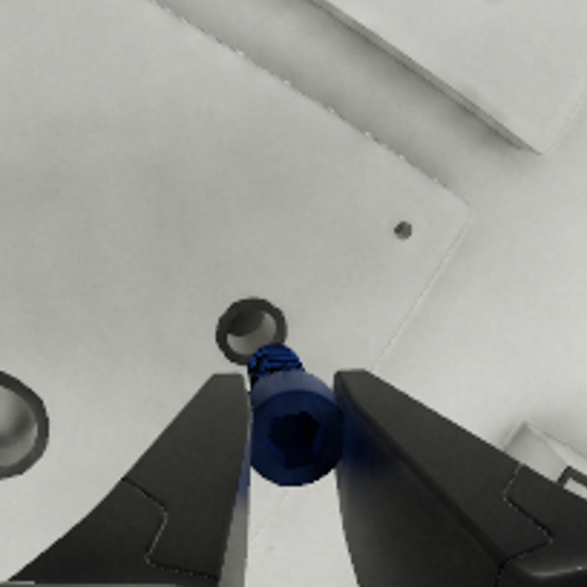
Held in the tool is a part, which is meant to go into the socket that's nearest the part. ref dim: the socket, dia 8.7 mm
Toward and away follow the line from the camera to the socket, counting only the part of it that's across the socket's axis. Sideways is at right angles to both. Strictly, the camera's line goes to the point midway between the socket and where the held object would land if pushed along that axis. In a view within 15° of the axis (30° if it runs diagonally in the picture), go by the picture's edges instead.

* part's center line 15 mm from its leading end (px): (284, 401)
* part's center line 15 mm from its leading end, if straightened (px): (298, 411)
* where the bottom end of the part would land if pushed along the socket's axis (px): (246, 320)
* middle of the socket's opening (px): (251, 333)
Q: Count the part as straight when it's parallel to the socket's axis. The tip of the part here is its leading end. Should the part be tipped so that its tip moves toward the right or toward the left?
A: Its tip should move toward the left.
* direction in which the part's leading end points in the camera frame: [0.04, -0.22, 0.98]
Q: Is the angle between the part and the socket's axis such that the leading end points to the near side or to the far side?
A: far side
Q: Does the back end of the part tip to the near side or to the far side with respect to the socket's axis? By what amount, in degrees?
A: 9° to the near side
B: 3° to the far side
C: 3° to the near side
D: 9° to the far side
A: A
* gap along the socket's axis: 21.1 mm
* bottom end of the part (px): (273, 368)
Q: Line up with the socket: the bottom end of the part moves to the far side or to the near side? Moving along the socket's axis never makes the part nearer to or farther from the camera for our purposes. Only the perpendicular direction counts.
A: far side
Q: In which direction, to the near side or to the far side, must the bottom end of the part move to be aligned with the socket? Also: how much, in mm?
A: 2.5 mm to the far side
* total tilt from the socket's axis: 10°
